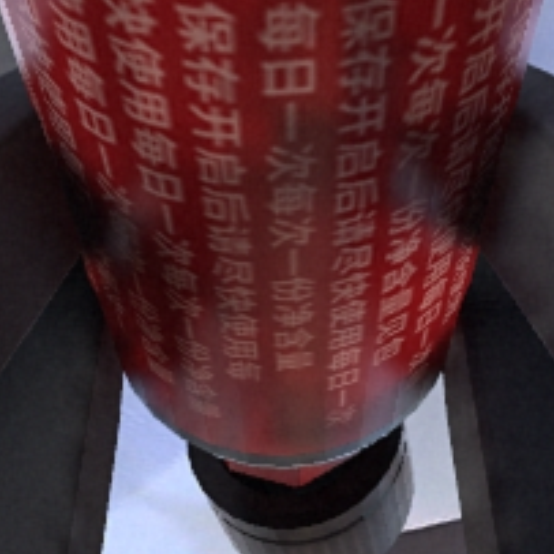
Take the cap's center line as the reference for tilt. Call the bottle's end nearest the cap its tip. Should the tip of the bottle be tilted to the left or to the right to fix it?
The tip should be tilted to the right.

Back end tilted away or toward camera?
toward

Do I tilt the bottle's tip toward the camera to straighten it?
Yes.
